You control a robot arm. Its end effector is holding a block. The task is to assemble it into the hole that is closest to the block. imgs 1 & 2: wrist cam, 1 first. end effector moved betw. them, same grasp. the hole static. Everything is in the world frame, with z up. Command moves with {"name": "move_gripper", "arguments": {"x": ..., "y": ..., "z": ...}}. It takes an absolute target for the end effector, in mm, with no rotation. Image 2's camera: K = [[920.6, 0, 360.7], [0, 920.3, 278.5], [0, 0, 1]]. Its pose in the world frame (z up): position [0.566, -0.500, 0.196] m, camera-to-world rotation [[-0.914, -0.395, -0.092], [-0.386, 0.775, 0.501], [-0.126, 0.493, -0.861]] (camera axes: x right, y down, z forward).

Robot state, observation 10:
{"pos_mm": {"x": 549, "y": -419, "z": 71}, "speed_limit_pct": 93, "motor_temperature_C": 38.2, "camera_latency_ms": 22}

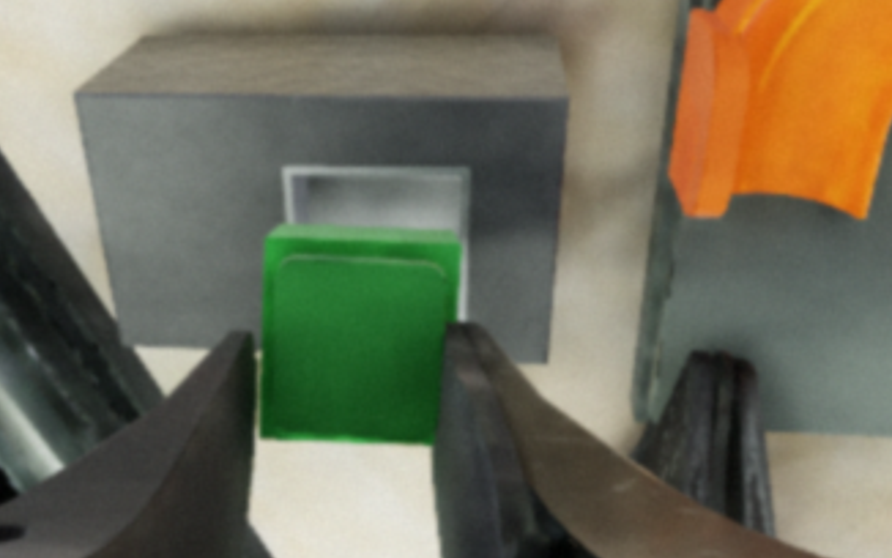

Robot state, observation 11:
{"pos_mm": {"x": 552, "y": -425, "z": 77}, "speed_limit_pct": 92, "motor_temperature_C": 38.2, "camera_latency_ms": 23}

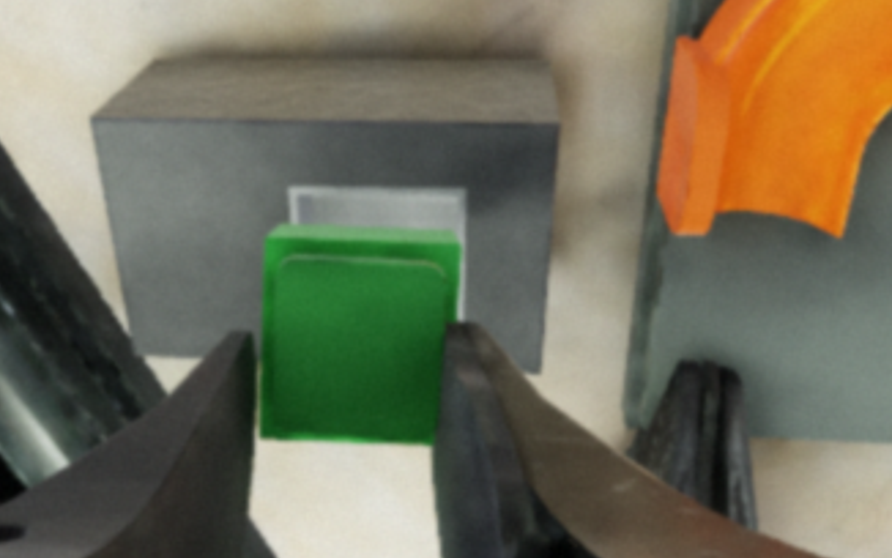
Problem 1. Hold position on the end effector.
{"name": "move_gripper", "arguments": {"x": 552, "y": -425, "z": 77}}
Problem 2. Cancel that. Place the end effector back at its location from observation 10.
{"name": "move_gripper", "arguments": {"x": 549, "y": -419, "z": 71}}
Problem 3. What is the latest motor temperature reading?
38.2 C
